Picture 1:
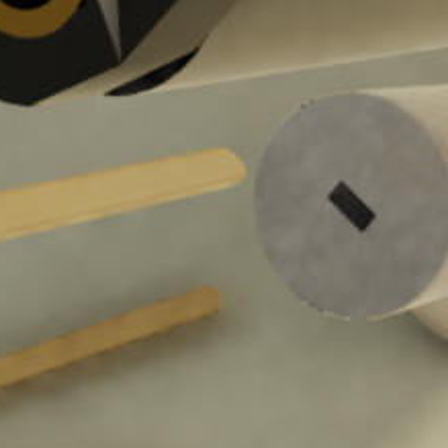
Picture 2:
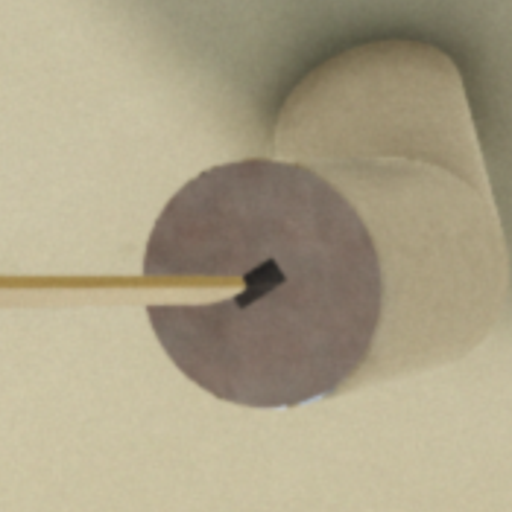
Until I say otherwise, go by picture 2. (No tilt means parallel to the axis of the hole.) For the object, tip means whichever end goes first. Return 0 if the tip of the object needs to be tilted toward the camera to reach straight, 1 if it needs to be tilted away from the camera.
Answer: 1
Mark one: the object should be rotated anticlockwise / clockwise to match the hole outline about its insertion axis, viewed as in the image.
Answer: anticlockwise
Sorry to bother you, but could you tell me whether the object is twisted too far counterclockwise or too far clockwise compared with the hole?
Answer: Clockwise
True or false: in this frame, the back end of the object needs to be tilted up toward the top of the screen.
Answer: False
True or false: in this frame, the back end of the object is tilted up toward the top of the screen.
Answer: True
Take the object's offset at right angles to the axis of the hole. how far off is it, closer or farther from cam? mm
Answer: closer, 7.5 mm
